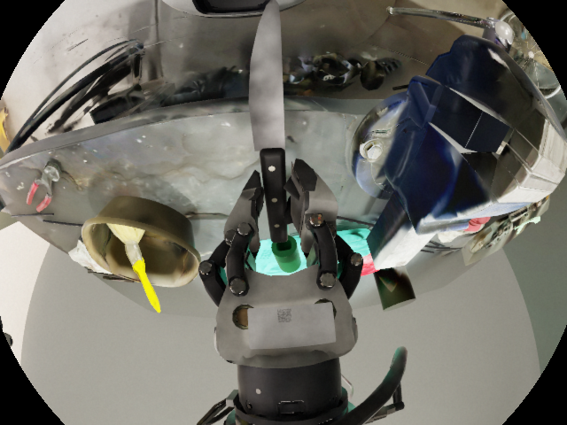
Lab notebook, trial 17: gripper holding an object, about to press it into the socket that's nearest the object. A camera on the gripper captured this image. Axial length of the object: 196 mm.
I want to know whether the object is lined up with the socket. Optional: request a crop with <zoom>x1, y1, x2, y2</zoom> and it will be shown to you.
<zoom>230, 200, 330, 300</zoom>
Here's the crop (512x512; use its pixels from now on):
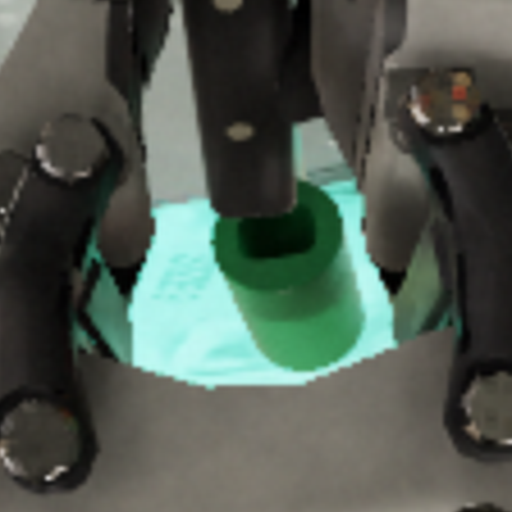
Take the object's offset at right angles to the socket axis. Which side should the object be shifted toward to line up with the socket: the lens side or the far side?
the far side
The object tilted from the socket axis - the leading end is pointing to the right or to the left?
left
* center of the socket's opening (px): (276, 232)
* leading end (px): (252, 199)
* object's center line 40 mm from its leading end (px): (241, 66)
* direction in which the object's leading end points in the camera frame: [0.03, 0.66, 0.75]
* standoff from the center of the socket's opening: 28.2 mm
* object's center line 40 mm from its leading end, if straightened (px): (206, 76)
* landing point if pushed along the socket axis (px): (277, 266)
